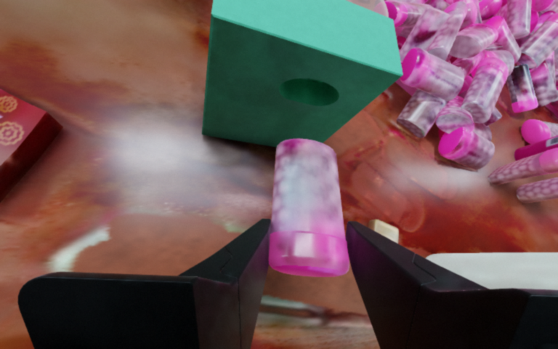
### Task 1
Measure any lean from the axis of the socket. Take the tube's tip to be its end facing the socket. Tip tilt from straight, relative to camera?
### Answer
12.0° away from the camera.
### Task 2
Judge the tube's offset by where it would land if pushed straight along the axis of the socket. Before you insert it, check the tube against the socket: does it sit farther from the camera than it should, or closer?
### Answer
Farther
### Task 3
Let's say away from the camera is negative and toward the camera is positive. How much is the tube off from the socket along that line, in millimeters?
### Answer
-7.8 mm
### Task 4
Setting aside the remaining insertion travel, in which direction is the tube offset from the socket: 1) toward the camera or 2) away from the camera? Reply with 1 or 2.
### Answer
2
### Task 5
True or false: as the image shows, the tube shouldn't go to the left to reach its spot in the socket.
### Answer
True
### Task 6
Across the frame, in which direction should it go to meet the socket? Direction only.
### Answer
right
